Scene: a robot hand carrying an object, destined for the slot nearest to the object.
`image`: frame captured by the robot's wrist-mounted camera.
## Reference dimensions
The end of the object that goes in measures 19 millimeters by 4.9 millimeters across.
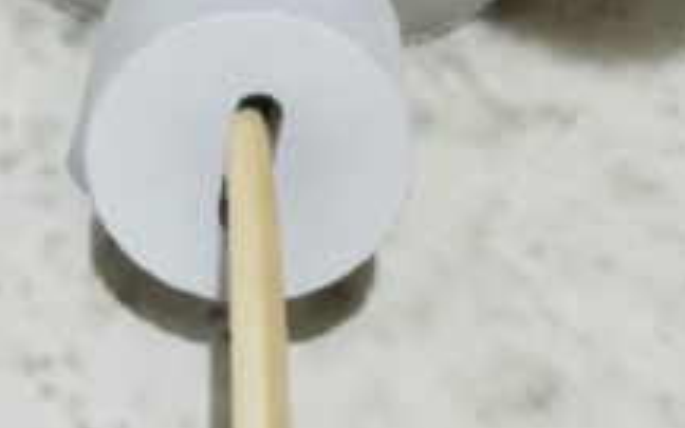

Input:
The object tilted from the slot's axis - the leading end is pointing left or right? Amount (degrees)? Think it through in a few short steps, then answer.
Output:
Leading end at [253, 158]
30 mm back along its center line: [252, 291]
If it were straight, that would be at [253, 290]
The difference has a component of 1.2 px left
At about 9.08 px/mm, that's 1.2 / 9.08 = 0.1 mm
Its back end leans asin(0.1 / 30) = 0° that way
Final answer: 0 deg
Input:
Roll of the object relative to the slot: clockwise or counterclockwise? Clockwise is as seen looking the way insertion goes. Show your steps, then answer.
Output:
Across its leading end, its midline runs from [235, 160] to [270, 156]
Matched to the slot, that would run from [236, 156] to [270, 161]
So it's rolled about 16° counterclockwise
Final answer: Counterclockwise
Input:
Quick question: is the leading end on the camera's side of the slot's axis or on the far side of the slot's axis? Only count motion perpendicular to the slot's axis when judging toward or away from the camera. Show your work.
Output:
Leading end at [253, 158], slot at [249, 165]
Gap along the axis ≈ 2.9 mm
Pushed straight in, it lands at [253, 147]
Its miss has a component of 18.3 px towards the camera
Scale that way ≈ 7.2 px/mm
Offset = 18.3 / 7.2 = 2.5 mm
Final answer: Camera's side
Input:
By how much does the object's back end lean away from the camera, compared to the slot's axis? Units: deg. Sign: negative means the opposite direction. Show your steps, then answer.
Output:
If it were straight, the object would be seen about 29° from end-on
It's seen about 29° from end-on
Its back end leans 29 - 29 = 0°
Final answer: 0
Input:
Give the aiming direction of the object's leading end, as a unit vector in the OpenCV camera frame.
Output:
[0.02, -0.58, 0.82]
